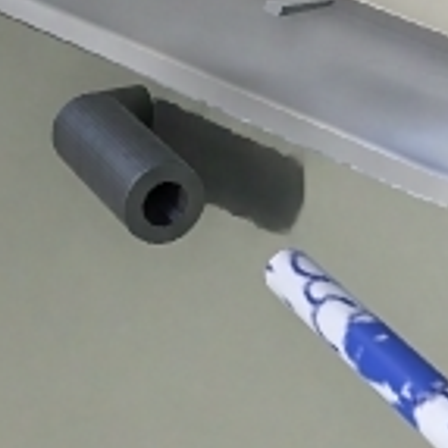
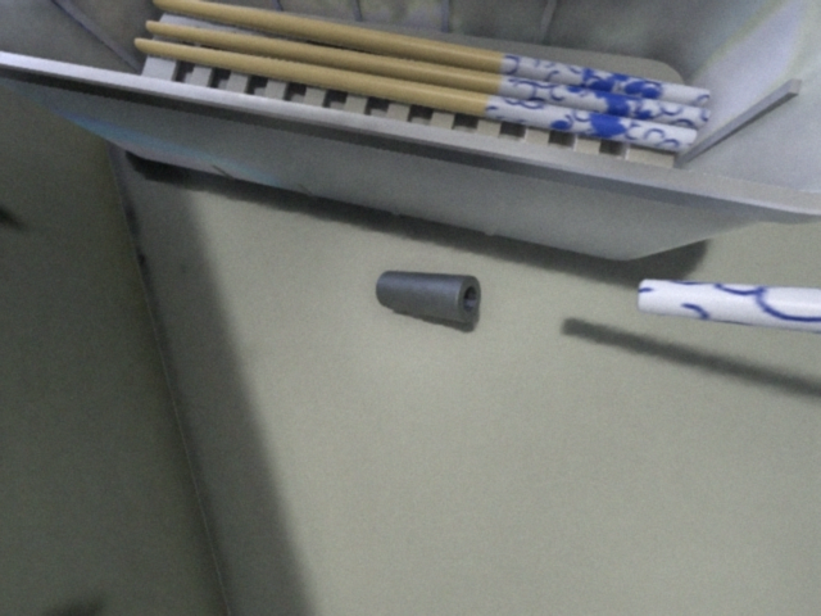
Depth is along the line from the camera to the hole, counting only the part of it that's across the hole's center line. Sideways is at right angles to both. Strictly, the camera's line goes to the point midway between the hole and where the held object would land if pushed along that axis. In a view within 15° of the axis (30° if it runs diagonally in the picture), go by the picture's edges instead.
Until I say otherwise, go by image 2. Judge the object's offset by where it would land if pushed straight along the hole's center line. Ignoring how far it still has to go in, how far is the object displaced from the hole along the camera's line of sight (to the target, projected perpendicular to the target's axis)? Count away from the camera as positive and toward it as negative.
+2.6 mm

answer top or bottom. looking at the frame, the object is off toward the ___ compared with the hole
top

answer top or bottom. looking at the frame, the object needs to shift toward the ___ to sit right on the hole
bottom
